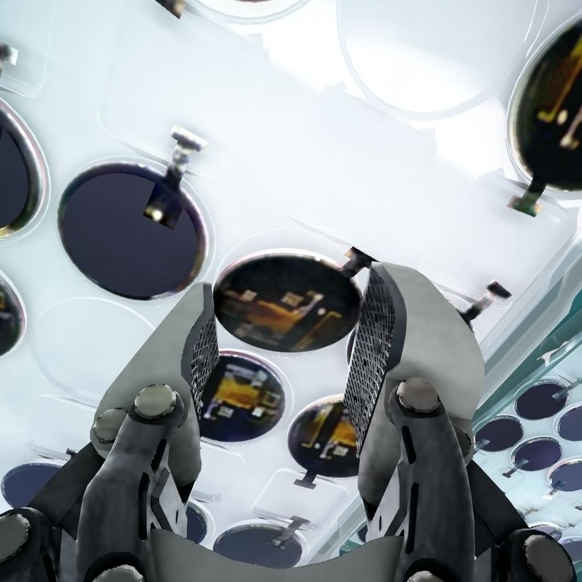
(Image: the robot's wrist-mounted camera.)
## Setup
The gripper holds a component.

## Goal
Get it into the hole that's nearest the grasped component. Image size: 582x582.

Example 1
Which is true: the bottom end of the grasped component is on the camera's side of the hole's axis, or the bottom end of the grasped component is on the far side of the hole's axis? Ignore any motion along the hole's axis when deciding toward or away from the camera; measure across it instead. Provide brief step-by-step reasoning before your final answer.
Leading end at (287, 302), hole at (287, 296)
Gap along the axis ≈ 9.1 mm
Pushed straight in, it lands at (287, 288)
Its miss has a component of 8.0 px towards the camera
Scale that way ≈ 2.64 px/mm
Offset = 8.0 / 2.64 = 3.0 mm
=> camera's side
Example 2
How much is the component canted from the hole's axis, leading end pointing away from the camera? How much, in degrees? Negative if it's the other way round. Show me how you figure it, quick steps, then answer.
Leading end at (287, 302)
10 mm back along its center line: (286, 328)
If it were straight, that would be at (287, 320)
The difference has a component of 8.8 px away from the camera
At about 2.86 px/mm, that's 8.8 / 2.86 = 3.1 mm
Its rear end leans asin(3.1 / 10) = 18° that way, so its leading end points towards the camera
=> -18
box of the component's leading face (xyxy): [213, 246, 362, 345]
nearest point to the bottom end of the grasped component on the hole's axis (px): (286, 311)
